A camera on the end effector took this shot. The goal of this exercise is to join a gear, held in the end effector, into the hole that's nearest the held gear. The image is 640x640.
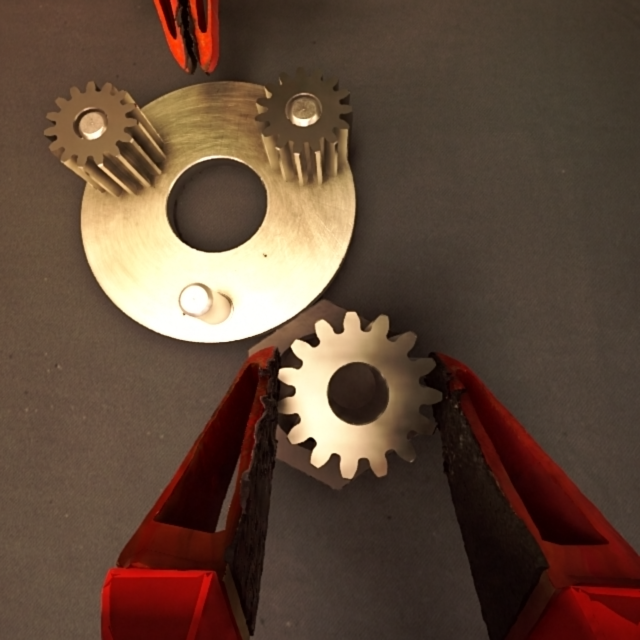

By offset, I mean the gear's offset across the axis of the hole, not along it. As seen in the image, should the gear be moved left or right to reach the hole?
Left
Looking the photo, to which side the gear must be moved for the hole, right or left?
Left
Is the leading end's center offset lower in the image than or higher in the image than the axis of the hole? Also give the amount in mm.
3 mm higher
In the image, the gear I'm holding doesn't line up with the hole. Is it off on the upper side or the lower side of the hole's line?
upper
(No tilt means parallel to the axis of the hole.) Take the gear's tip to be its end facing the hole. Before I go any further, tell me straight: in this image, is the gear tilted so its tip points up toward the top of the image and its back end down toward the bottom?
Yes
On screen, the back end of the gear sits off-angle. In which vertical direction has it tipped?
Down
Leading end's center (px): (352, 384)
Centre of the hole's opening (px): (330, 390)
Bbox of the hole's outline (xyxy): [270, 330, 392, 454]
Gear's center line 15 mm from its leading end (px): (355, 389)
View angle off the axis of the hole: 3°
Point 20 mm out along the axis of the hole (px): (330, 394)
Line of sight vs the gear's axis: 6°
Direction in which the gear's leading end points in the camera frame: [0.04, 0.10, 0.99]
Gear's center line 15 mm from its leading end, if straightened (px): (354, 386)
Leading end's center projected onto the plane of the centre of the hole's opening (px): (350, 383)
